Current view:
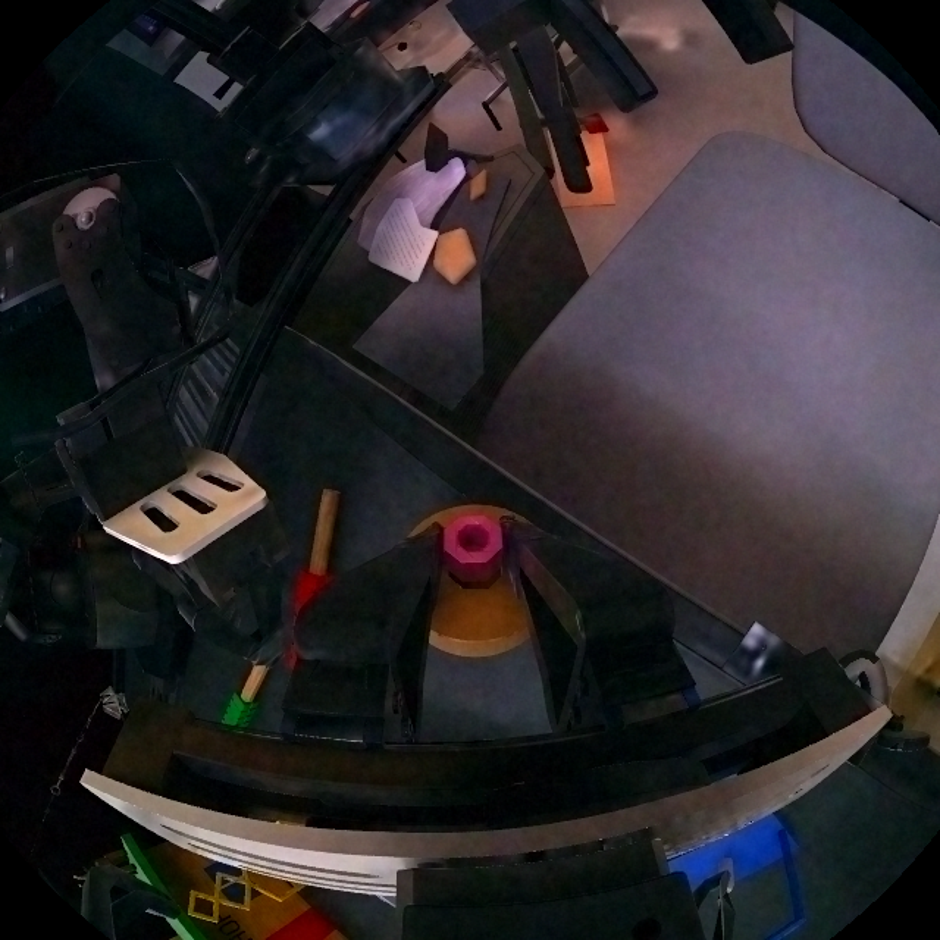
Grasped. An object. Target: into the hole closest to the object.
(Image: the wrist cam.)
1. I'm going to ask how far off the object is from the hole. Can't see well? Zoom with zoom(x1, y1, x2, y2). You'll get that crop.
zoom(400, 510, 550, 660)
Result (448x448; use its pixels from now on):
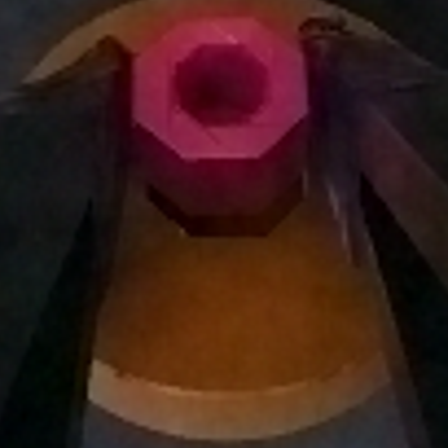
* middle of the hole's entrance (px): [226, 168]
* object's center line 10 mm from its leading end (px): [220, 100]
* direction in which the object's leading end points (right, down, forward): [0.02, 0.71, 0.70]
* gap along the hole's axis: 8 mm
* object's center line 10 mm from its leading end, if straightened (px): [221, 99]
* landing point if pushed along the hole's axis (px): [223, 180]
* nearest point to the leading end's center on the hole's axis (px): [225, 133]

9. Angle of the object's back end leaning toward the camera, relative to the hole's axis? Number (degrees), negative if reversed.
0

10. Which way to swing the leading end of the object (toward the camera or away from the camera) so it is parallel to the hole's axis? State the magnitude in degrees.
0°

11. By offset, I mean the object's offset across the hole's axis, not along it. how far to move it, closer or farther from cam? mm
farther, 2 mm

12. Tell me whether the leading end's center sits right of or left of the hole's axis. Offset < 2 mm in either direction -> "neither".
neither
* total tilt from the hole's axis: 0°
